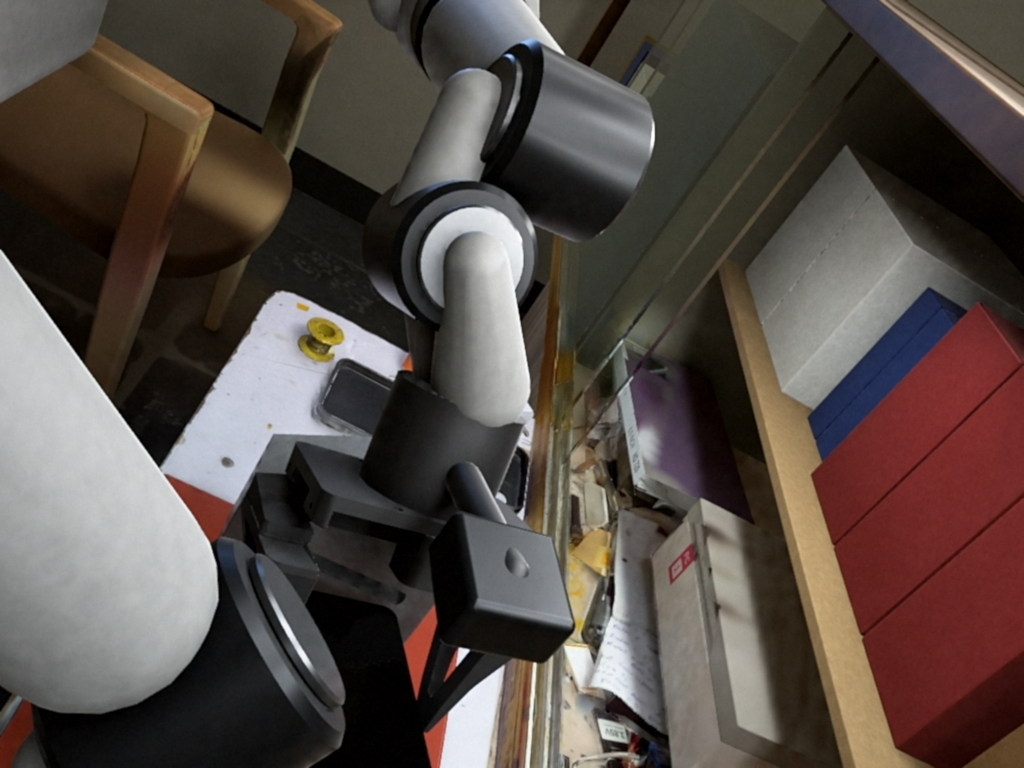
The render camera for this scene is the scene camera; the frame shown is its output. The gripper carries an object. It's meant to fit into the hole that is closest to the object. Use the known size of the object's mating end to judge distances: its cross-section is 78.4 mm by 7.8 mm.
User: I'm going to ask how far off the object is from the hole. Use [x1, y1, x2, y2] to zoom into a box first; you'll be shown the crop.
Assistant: [60, 428, 400, 768]
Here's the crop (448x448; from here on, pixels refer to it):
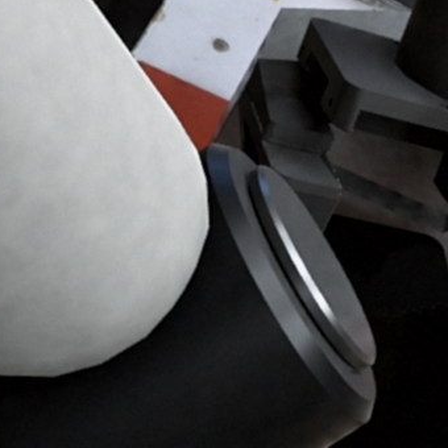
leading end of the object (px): (344, 221)
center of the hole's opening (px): (358, 185)
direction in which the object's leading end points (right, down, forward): [-0.26, -0.51, 0.82]
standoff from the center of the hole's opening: 17.5 mm
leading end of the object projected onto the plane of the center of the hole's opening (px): (354, 188)
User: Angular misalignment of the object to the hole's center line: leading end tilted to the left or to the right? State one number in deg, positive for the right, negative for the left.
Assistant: -17
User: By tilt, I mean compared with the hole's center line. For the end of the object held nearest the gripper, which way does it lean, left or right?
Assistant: right
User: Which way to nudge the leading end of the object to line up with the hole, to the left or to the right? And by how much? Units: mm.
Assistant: 0.9 mm right
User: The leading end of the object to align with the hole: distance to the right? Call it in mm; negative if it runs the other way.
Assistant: 0.9
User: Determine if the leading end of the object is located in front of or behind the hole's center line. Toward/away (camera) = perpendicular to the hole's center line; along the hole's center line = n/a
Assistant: behind
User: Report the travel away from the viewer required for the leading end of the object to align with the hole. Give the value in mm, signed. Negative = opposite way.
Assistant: -1.8
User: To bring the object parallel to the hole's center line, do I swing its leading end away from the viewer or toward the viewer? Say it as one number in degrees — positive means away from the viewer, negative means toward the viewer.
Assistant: -6
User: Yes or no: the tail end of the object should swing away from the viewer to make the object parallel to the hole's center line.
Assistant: yes
